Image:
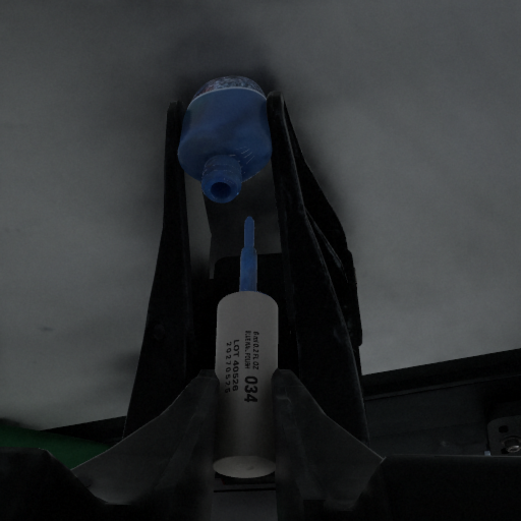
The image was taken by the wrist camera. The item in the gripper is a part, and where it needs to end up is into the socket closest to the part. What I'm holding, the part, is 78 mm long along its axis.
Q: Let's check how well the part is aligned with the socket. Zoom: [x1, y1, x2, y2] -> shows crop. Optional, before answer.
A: [180, 180, 320, 320]
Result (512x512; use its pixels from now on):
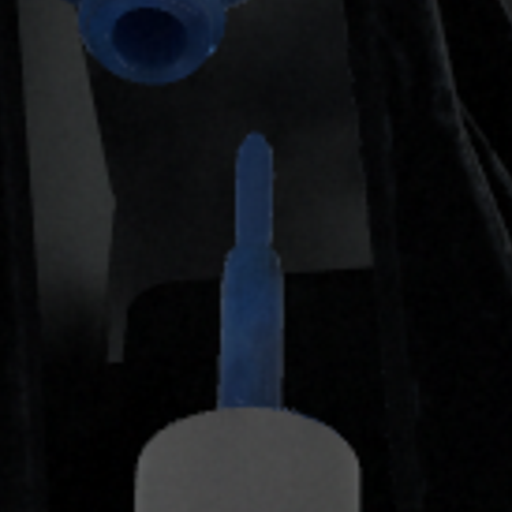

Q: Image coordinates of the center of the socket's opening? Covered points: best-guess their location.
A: [149, 38]

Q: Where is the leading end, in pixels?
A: [255, 138]

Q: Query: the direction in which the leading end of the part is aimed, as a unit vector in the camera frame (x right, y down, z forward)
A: [0.00, -0.77, 0.63]

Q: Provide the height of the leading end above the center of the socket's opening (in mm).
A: 6 mm

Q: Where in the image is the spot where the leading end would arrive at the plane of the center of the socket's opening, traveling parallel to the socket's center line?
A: [256, 93]

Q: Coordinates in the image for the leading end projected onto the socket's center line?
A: [145, 83]

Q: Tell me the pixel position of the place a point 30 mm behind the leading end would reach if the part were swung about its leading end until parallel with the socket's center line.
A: [247, 408]

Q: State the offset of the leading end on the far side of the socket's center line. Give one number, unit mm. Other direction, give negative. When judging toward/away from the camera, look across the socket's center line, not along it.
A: 5

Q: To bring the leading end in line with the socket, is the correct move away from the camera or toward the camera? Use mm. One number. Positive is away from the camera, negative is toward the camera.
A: -5

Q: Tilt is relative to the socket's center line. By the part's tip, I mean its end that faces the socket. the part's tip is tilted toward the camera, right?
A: yes

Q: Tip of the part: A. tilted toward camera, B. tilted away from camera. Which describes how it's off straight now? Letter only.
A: A

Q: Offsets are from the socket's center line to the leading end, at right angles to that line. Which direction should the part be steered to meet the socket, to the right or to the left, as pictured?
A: It should be steered to the left.

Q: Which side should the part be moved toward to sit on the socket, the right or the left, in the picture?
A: left

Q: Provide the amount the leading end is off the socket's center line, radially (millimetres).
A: 11 mm
